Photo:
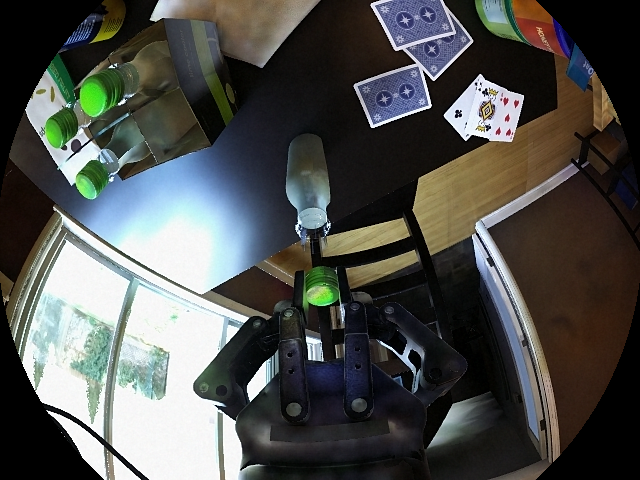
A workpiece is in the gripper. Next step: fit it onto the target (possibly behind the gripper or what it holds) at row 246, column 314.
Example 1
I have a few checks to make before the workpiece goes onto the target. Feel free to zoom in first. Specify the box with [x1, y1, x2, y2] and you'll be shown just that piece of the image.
[260, 220, 370, 330]
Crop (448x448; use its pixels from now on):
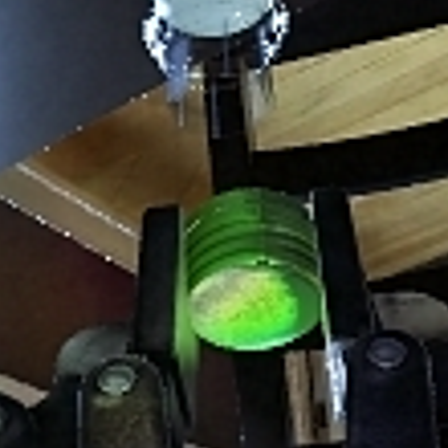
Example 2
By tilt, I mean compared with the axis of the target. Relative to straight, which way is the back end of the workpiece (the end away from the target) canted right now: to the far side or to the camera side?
Camera side
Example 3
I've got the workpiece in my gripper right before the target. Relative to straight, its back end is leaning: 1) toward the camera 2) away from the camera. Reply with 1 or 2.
1
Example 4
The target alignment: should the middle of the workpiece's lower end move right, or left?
left
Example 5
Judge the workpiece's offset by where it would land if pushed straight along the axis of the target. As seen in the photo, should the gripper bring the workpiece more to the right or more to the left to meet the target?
It should bring it more to the left.
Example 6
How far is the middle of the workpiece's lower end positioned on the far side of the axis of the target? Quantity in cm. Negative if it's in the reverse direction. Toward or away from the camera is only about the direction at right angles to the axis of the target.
1.24
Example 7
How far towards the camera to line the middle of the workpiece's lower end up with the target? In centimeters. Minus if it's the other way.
1.24
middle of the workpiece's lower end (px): (248, 235)
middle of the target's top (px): (222, 107)
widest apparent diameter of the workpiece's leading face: 139 px
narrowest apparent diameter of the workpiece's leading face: 91 px
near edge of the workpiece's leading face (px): (244, 187)
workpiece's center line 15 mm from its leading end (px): (255, 299)
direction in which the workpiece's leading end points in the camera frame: [-0.07, -0.62, 0.78]
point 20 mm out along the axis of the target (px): (229, 196)
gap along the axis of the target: 2.11 cm
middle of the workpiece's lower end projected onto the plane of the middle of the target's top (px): (240, 144)
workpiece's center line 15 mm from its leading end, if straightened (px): (255, 307)
